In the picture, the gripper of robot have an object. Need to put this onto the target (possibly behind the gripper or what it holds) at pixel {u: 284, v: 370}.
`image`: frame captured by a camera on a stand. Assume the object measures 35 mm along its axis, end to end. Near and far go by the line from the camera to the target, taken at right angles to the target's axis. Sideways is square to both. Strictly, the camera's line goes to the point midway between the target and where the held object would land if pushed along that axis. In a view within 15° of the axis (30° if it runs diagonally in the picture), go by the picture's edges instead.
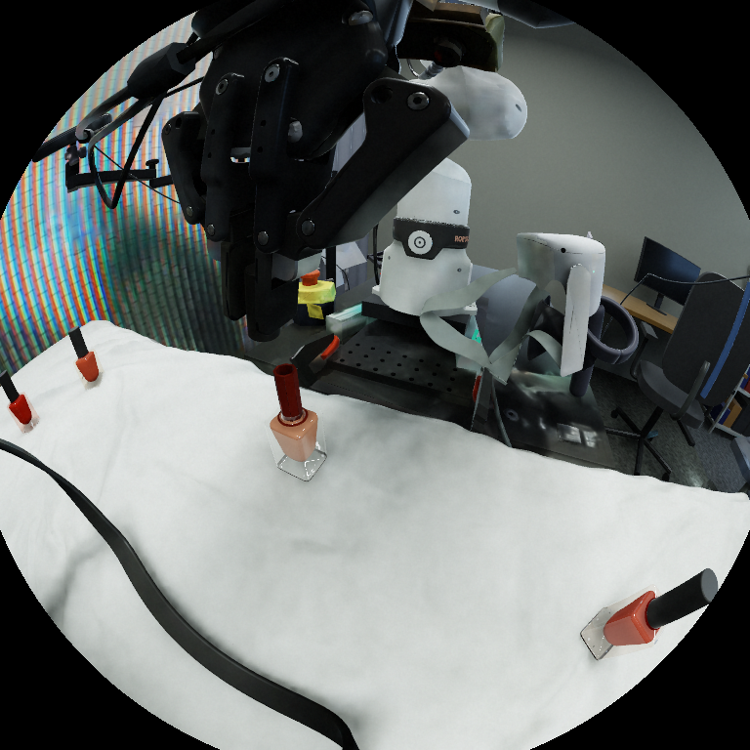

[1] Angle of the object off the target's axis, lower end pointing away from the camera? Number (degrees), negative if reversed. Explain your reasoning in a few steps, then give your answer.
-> If it were straight, the object would be seen about 65° from end-on
It's seen about 55° from end-on
Its rear end leans 65 - 55 = 10° nearer to the camera, so its lower end points further from the camera
So: +10
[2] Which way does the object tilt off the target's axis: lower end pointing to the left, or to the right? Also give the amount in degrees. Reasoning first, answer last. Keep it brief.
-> Lower end at (264, 332)
10 mm back along its center line: (263, 315)
If it were straight, that would be at (261, 313)
The difference has a component of 2.0 px to the right
At about 2.03 px/mm, that's 2.0 / 2.03 = 1.0 mm
Its rear end leans asin(1.0 / 10) = 6° that way, so its lower end points to the left
So: Left, 6°
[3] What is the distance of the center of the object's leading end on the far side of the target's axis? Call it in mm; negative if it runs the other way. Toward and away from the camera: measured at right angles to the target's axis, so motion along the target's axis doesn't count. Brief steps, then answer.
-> Lower end at (264, 332), target at (284, 370)
Gap along the axis ≈ 19.4 mm
Pushed straight on, it lands at (269, 364)
Its miss has a component of 7.9 px further from the camera
Scale that way ≈ 1.01 px/mm
Offset = 7.9 / 1.01 = 7.8 mm
So: +7.8
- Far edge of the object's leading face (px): (263, 323)
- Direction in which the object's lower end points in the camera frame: [-0.20, 0.72, 0.66]
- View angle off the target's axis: 57°
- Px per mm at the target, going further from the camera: 1.1
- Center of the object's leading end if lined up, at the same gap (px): (279, 336)
